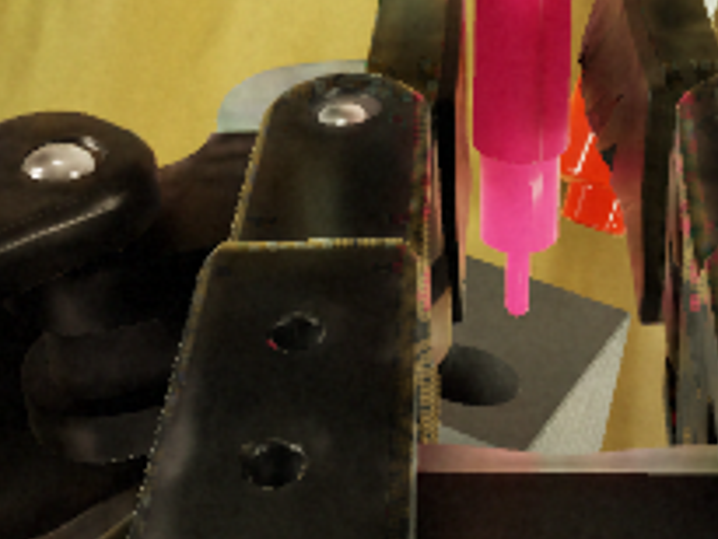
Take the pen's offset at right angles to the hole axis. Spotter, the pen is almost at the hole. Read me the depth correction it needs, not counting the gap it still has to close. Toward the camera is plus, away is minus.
+1.6 mm
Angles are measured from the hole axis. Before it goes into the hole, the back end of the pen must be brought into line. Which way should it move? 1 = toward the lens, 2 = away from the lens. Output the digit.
2
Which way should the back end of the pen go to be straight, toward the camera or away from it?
Away from the camera, by 8°.
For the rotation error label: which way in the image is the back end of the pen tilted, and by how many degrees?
Left, 10°
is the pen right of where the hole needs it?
yes
